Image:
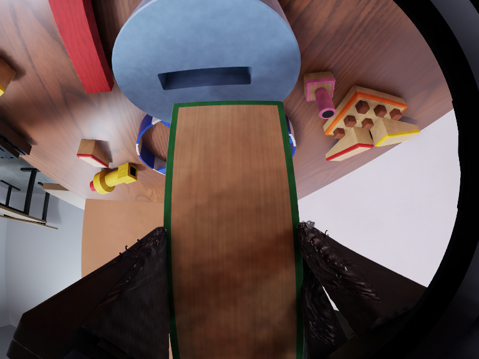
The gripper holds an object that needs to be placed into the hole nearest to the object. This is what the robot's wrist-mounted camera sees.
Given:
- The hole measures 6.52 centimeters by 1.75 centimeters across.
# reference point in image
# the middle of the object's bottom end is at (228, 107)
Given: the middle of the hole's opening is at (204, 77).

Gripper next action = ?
Swing the object's tail end 2° to the near side, pivoting on its leading end. Roll it 2° counterclockwise, as seen from its tail end. Shift the object 15.7 mm left and 5.1 mm to the far side. Then guide it straight in.
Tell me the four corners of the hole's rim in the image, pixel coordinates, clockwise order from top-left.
(156, 74), (252, 66), (250, 84), (163, 90)
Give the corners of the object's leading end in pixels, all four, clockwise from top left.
(172, 102), (283, 100), (277, 115), (178, 117)
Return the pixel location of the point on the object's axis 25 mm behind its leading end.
(228, 144)
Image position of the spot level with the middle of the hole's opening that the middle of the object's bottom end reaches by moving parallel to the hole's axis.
(227, 72)
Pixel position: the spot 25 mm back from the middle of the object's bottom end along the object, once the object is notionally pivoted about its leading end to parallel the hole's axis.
(228, 143)
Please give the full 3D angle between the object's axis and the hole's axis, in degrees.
2°
